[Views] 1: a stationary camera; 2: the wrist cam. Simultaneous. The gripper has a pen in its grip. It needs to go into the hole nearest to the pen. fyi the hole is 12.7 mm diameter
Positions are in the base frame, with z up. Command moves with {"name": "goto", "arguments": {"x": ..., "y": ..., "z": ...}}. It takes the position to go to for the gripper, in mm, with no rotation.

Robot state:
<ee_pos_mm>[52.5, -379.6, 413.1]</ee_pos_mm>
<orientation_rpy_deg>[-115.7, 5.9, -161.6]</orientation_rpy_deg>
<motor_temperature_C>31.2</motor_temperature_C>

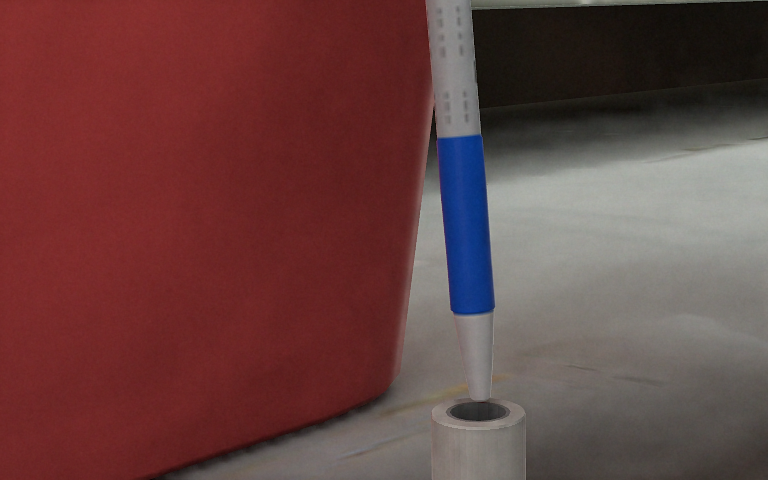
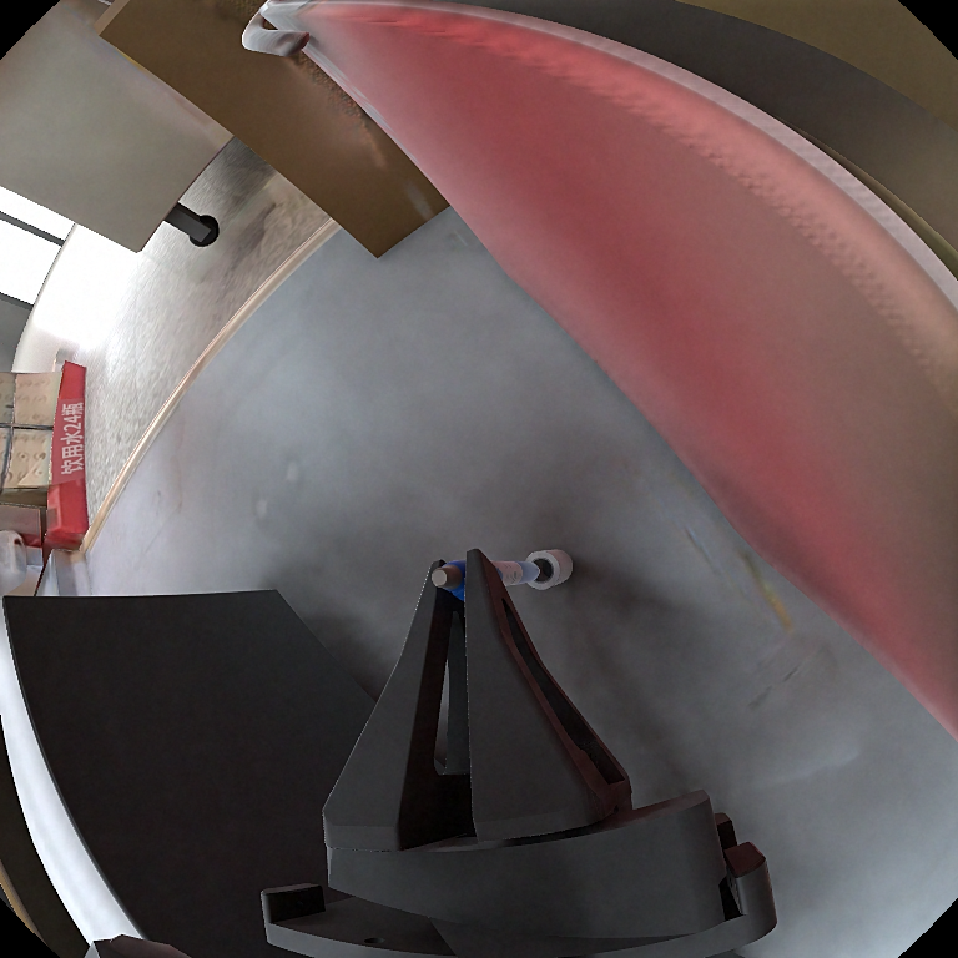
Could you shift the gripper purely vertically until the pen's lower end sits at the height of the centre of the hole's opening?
{"name": "goto", "arguments": {"x": 52.5, "y": -379.6, "z": 409.8}}
